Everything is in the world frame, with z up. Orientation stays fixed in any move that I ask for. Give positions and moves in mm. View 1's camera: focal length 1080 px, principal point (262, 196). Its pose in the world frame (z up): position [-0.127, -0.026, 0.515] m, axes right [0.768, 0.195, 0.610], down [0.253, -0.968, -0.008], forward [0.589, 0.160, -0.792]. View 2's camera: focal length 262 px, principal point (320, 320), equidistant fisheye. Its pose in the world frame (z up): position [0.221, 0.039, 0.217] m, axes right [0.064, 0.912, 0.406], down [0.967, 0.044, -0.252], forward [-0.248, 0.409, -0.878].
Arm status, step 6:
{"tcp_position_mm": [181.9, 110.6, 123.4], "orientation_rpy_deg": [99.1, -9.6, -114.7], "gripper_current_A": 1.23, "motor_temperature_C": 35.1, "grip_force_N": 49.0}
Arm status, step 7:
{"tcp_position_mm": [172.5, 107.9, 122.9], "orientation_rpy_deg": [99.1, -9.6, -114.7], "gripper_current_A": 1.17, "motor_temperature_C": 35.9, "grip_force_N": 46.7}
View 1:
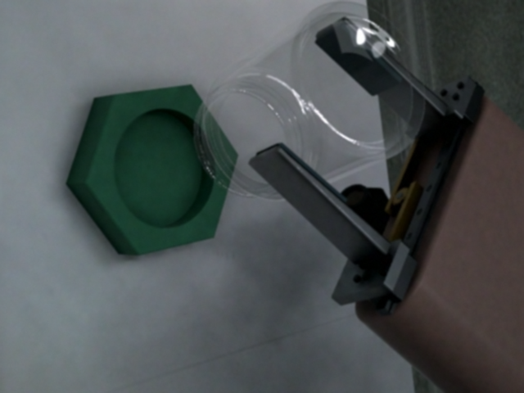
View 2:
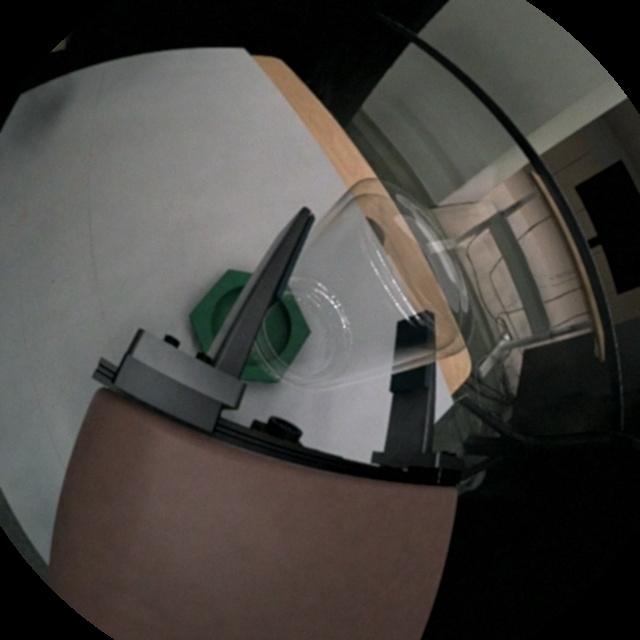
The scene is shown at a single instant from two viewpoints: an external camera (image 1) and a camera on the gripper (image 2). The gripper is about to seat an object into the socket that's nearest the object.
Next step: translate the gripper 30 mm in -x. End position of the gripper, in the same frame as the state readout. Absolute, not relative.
[142.5, 107.9, 122.9]

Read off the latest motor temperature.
35.9 C
